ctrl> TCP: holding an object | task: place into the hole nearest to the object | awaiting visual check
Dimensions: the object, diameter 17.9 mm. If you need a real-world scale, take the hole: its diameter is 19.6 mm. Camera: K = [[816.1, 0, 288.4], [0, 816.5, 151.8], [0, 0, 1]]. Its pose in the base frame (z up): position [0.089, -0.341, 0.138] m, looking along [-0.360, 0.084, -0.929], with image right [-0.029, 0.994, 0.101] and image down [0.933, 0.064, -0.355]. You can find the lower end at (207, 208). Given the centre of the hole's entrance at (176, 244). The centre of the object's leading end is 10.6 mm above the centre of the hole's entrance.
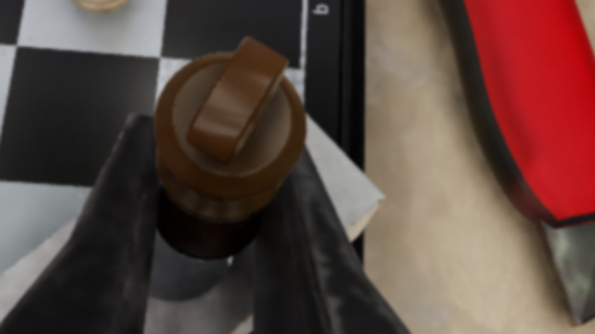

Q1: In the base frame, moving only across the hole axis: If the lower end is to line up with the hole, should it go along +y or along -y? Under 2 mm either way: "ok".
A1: -y
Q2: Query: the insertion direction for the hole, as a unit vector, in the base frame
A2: [0.00, 0.00, -1.00]
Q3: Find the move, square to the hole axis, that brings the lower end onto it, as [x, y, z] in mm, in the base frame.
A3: [3.5, -5.0, 0.0]
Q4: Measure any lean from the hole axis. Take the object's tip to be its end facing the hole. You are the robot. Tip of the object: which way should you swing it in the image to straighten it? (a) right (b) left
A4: a
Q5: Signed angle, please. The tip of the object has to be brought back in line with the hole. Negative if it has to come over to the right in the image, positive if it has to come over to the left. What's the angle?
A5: -3°
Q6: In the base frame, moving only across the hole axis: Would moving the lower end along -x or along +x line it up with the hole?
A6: +x
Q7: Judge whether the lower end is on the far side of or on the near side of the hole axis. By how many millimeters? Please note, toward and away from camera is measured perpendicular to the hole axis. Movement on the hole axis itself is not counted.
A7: 3 mm to the far side
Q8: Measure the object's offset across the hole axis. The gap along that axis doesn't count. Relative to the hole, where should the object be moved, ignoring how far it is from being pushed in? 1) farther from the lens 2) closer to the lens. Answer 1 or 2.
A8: 2
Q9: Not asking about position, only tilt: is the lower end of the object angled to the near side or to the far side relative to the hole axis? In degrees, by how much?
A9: 5 degrees to the far side
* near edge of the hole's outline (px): (178, 302)
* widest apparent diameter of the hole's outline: 116 px
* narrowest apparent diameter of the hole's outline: 111 px
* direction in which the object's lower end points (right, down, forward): [-0.15, 0.28, 0.95]
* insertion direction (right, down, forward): [-0.10, 0.36, 0.93]
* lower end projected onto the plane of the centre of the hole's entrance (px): (207, 226)
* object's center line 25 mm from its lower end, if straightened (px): (209, 154)
